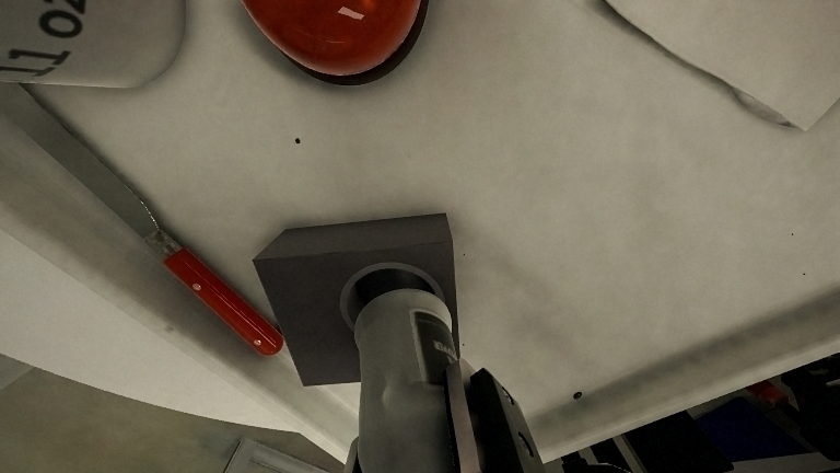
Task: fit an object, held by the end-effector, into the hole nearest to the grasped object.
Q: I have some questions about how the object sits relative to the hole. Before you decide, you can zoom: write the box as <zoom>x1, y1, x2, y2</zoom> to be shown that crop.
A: <zoom>220, 193, 500, 473</zoom>
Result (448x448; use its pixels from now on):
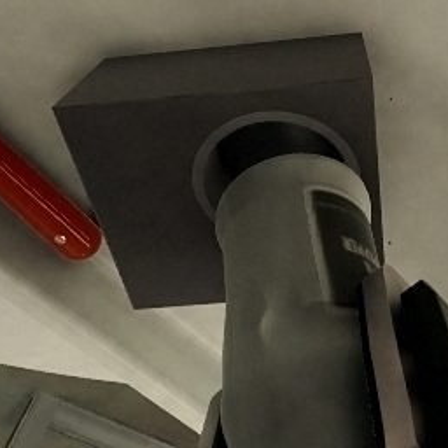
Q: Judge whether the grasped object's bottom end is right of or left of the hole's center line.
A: Right
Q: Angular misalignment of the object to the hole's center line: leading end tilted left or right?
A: Left
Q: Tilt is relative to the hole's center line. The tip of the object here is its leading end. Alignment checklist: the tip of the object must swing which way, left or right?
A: right
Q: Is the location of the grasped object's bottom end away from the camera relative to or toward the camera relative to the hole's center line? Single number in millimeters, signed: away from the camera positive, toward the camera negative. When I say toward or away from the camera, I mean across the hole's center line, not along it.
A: 1.0
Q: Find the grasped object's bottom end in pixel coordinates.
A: [294, 214]
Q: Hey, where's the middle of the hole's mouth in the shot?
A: [276, 184]
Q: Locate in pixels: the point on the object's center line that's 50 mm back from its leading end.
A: [322, 402]
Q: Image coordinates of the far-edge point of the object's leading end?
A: [287, 269]
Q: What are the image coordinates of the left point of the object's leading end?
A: [215, 216]
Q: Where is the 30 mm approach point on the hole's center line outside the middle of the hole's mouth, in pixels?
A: [266, 262]
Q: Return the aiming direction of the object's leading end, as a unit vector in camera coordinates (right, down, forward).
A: [-0.16, -0.43, 0.89]
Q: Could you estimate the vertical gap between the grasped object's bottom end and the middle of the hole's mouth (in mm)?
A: 11.4 mm
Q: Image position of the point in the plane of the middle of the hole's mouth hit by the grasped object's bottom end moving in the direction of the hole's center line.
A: [295, 188]
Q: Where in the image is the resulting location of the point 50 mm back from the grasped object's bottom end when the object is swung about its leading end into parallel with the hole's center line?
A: [281, 403]
